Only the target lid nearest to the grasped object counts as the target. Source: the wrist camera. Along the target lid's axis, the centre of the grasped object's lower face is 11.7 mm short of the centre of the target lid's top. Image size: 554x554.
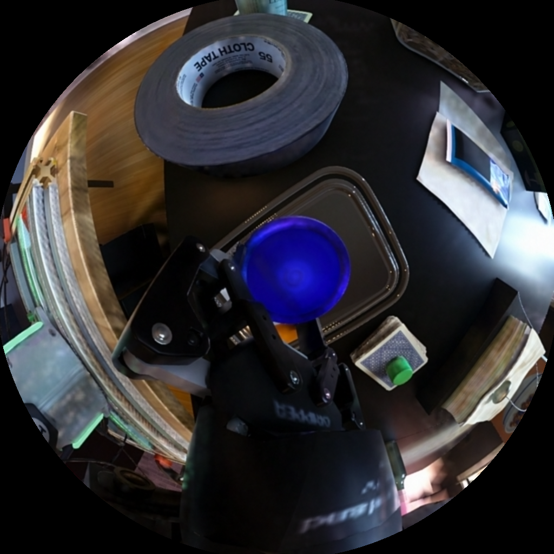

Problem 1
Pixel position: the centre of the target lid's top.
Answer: (301, 282)
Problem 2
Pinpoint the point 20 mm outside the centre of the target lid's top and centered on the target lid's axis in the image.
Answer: (303, 292)
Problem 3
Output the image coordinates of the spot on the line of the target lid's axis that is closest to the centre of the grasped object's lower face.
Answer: (302, 288)
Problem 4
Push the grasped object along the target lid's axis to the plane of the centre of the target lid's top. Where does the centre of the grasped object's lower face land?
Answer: (293, 269)
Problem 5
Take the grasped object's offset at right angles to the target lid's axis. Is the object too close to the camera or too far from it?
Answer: Too close
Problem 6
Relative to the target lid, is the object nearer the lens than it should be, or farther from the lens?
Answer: Nearer
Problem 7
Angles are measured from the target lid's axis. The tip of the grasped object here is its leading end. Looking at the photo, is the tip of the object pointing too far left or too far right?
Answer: It's pointing too far left.
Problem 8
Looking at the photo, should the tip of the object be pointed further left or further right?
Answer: It should be pointed further right.
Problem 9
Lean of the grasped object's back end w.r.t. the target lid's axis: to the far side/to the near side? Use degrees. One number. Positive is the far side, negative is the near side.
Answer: 7
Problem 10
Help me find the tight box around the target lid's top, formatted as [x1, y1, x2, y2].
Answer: [199, 179, 397, 358]
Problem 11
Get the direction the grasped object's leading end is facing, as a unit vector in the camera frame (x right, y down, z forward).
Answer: [-0.06, -0.42, 0.91]
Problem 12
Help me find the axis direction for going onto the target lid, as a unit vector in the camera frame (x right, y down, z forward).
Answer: [0.06, -0.32, 0.95]
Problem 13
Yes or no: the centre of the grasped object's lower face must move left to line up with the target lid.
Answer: no
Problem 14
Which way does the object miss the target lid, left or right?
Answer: left
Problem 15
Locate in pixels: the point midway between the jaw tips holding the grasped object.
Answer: (273, 283)
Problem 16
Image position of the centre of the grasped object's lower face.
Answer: (293, 273)
